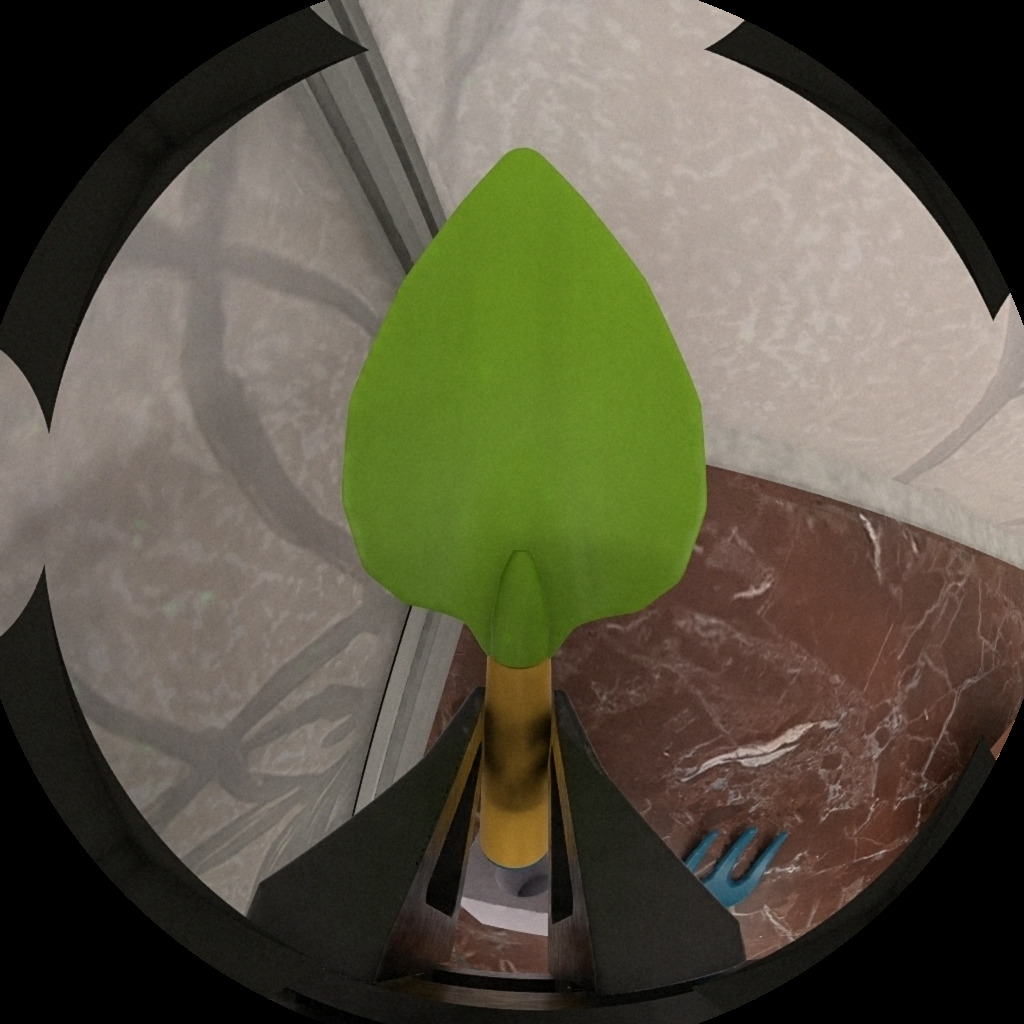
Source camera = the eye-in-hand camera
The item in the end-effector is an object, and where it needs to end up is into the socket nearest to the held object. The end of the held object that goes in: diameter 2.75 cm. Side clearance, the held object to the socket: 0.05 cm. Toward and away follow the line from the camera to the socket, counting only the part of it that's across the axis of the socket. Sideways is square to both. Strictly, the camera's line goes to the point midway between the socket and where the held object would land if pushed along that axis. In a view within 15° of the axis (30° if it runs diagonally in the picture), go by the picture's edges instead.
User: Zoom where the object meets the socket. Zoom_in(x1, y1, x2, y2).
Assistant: zoom_in(330, 640, 670, 980)
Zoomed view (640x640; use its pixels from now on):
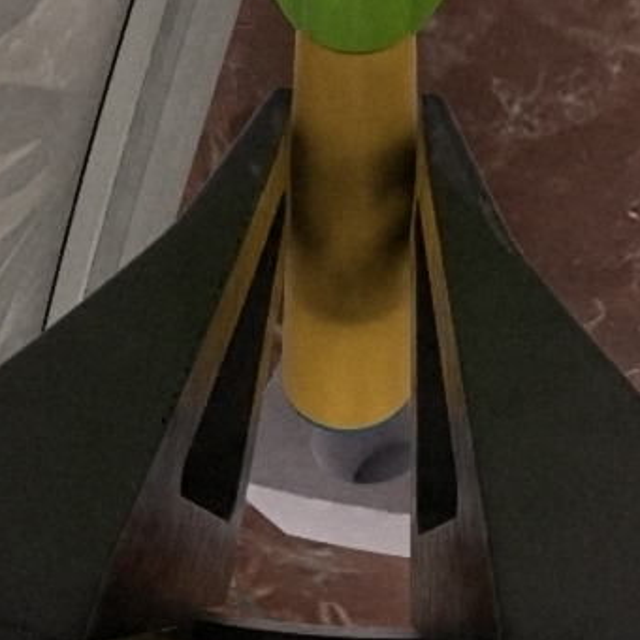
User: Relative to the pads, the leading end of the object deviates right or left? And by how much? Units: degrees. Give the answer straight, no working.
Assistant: 1 degree right
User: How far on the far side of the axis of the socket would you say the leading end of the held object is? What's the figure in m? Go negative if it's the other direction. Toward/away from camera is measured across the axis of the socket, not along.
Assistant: 0.0031
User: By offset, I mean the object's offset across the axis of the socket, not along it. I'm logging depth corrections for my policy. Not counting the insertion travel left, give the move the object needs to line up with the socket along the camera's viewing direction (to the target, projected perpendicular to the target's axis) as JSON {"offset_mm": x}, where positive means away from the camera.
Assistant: {"offset_mm": -3.1}
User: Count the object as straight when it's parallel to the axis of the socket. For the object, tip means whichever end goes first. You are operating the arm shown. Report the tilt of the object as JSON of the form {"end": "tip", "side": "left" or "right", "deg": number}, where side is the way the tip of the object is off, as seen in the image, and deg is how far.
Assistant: {"end": "tip", "side": "left", "deg": 11}
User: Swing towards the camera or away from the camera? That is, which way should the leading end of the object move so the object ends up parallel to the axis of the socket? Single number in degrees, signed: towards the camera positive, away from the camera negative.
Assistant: 10
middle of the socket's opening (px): (370, 433)
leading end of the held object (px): (347, 384)
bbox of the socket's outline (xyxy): [310, 386, 432, 483]
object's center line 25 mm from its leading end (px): (349, 335)
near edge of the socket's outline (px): (398, 476)
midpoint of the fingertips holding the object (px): (357, 116)
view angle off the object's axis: 24 degrees
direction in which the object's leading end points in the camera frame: [0.00, 0.97, 0.26]
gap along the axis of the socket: 0.0215 m
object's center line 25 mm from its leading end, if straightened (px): (316, 329)
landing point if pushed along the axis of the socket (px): (370, 422)
